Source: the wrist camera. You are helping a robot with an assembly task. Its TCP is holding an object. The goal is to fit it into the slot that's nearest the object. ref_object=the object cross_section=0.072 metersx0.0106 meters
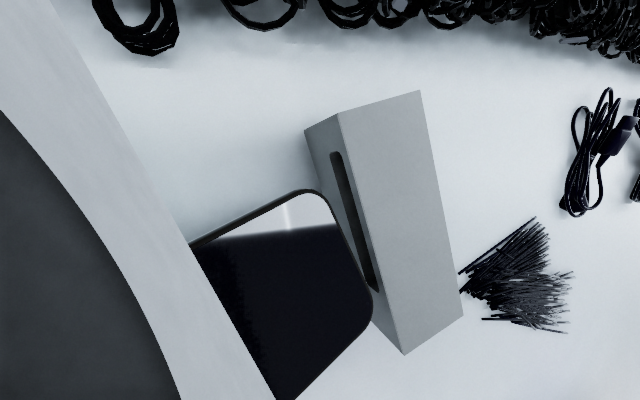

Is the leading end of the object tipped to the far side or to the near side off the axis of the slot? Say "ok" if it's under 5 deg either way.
far side
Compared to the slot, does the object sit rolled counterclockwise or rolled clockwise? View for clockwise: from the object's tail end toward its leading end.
counterclockwise
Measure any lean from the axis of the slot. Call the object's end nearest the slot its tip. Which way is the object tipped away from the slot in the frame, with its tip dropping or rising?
rising
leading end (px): (346, 248)
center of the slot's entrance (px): (355, 225)
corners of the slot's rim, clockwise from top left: (328, 152), (340, 150), (380, 295), (366, 283)
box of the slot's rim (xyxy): [328, 150, 380, 295]
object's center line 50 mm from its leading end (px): (251, 317)
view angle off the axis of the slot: 68 deg
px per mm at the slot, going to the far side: 0.8
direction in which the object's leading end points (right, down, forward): [0.77, -0.43, 0.47]
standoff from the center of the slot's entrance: 9.3 mm
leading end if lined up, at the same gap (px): (338, 232)
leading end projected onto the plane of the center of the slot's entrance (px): (363, 240)
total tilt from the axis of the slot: 13 deg
